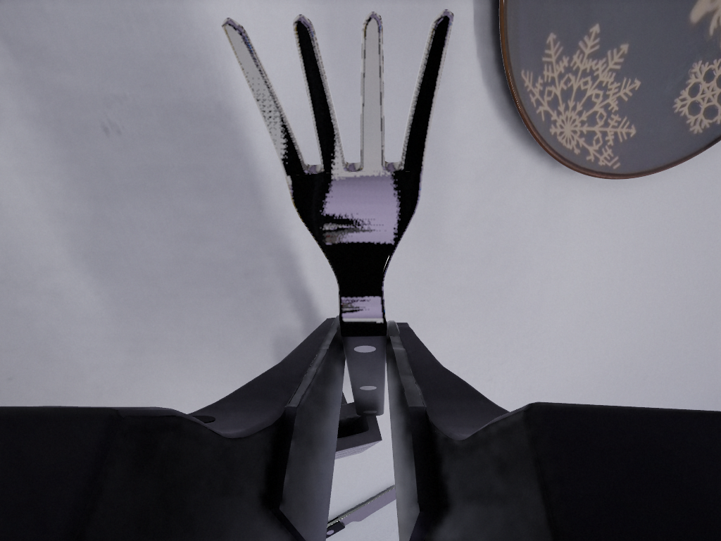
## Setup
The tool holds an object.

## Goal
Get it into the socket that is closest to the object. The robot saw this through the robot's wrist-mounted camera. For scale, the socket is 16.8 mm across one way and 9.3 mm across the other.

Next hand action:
Swing the object's rear end 12° right, pivoting on its leading end. Roll it 14° counterclockwise, as seen from its rear end. Shift the object 9.1 mm left and 6.5 mm toward the bottom of the picture. Then push it straight in.

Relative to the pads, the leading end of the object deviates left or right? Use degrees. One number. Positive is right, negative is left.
0

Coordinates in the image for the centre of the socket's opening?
(350, 425)

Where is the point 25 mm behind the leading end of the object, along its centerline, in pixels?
(369, 399)

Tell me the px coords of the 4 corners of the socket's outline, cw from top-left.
(331, 419), (364, 411), (369, 430), (336, 439)

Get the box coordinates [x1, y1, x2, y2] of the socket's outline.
[331, 411, 369, 439]

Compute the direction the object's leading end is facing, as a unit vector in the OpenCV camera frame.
[0.03, 0.46, 0.89]

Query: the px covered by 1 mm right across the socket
2.0

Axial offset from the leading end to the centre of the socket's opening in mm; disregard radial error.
Hard to tell when looking along the axis: roughly 0 to 11 mm. A side view would settle it.

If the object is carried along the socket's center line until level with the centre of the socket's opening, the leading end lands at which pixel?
(369, 411)

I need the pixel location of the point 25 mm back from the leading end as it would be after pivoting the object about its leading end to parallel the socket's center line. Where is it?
(381, 400)

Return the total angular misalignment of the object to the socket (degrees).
12
